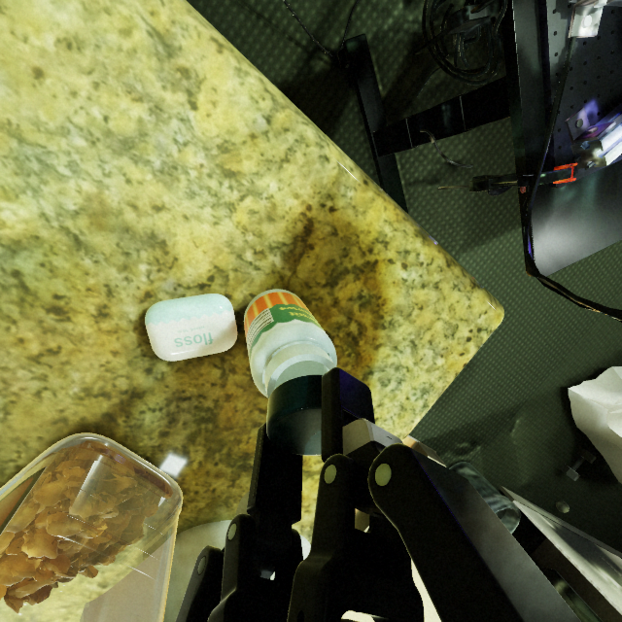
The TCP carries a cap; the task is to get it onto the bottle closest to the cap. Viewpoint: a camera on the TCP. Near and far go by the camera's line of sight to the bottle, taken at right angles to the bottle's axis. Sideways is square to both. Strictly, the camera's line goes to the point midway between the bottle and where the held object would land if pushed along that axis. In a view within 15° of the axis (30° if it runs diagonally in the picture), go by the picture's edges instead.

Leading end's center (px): (313, 403)
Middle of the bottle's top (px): (304, 388)
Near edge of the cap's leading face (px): (297, 376)
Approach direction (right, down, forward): [-0.25, -0.31, 0.92]
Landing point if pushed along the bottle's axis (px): (303, 380)
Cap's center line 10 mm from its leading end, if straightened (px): (319, 417)
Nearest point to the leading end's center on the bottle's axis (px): (315, 412)
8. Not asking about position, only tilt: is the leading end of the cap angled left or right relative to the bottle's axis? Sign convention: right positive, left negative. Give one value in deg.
17.4
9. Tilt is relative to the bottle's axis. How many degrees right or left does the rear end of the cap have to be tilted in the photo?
17.4° right.
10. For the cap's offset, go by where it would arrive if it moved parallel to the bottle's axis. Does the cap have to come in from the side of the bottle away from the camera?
No
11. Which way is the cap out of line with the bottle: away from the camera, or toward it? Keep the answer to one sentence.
It is out of line toward the camera.
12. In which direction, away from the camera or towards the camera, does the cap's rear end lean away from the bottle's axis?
Away
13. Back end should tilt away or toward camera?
toward
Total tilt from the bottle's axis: 23.8 degrees
